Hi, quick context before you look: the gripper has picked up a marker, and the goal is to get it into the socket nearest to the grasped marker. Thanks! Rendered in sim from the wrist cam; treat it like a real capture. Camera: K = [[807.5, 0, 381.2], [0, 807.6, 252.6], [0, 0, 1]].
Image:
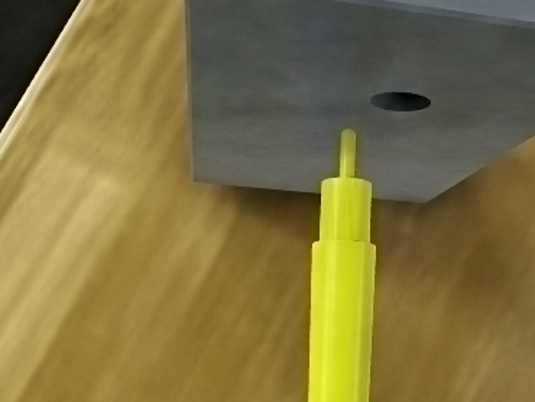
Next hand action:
Shift the marker 8.6 mm right and 1.9 mm towards the camera. Then push it straight in.
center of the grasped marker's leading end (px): [348, 128]
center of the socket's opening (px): [400, 102]
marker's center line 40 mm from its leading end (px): [340, 362]
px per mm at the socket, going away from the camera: 1.8
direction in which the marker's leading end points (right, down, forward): [0.03, -0.99, 0.15]
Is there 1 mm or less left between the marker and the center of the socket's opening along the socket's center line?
no
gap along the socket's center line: 4.7 mm
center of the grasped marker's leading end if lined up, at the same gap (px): [398, 128]
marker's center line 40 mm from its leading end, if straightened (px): [335, 362]
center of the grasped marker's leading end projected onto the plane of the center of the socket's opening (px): [350, 102]
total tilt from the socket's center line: 2 deg
